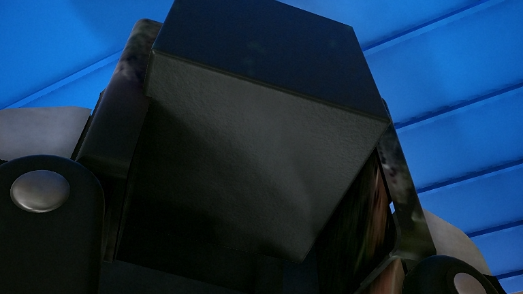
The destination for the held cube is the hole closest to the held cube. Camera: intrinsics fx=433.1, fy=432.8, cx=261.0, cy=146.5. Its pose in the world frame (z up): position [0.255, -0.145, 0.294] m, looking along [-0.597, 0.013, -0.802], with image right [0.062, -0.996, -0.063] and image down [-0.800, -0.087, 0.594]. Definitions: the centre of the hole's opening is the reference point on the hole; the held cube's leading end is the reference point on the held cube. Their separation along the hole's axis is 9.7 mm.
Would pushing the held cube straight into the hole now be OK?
No. Turn the held cube 3° clockwise, as seen from its tail end. Then guide it straight in.

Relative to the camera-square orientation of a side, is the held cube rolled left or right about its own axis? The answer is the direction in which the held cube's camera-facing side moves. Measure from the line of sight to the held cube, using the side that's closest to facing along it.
Right

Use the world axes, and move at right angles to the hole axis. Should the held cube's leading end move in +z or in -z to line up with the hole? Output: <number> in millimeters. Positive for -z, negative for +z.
0

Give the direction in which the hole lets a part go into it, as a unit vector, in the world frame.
[-0.96, 0.27, 0.00]

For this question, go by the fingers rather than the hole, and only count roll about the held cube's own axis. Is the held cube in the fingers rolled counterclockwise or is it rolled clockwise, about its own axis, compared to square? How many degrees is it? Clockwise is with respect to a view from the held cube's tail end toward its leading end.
1° clockwise

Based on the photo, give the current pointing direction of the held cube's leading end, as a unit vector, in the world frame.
[-0.96, 0.26, 0.00]

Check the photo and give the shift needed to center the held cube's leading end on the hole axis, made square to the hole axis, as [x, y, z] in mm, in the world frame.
[0.1, 0.4, 0.0]
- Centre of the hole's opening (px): x=207, y=210
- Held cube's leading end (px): x=220, y=180
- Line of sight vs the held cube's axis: 48°
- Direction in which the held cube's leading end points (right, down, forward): [-0.32, 0.75, 0.58]
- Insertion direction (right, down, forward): [-0.33, 0.75, 0.58]
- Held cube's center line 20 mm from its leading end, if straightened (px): x=249, y=106
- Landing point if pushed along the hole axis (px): x=208, y=210
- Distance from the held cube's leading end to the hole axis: 0 mm
